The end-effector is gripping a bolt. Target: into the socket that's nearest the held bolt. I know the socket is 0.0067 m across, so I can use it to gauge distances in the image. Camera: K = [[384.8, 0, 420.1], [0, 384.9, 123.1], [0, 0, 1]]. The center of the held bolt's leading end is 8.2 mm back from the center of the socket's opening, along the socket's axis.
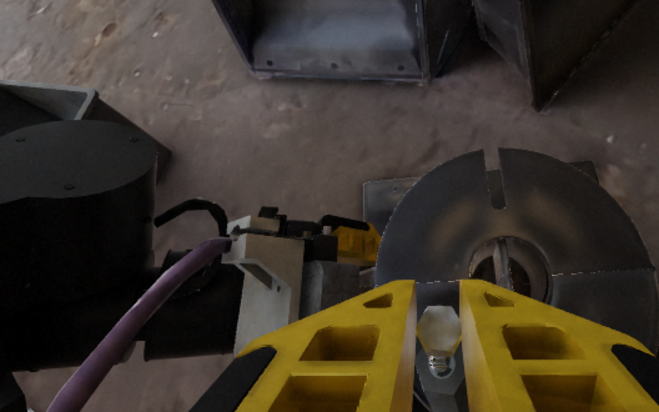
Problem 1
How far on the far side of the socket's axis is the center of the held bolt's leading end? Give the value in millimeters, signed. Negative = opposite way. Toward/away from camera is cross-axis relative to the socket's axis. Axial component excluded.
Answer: -1.9
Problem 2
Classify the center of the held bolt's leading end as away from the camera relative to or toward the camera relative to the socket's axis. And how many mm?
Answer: Toward, 1.9 mm
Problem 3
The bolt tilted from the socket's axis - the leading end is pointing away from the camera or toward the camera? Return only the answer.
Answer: Away
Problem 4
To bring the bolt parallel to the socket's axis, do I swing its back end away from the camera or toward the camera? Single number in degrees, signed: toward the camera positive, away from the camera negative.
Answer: -3
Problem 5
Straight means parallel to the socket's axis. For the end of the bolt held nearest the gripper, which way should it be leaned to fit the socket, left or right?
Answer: left
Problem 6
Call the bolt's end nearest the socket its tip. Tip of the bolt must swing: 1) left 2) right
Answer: 2
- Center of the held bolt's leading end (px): (439, 360)
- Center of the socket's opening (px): (441, 363)
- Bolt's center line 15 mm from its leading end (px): (439, 341)
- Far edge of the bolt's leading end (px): (435, 349)
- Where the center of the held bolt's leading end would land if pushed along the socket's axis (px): (442, 370)
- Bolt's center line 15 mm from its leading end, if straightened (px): (432, 339)
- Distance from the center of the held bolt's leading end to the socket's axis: 1.9 mm
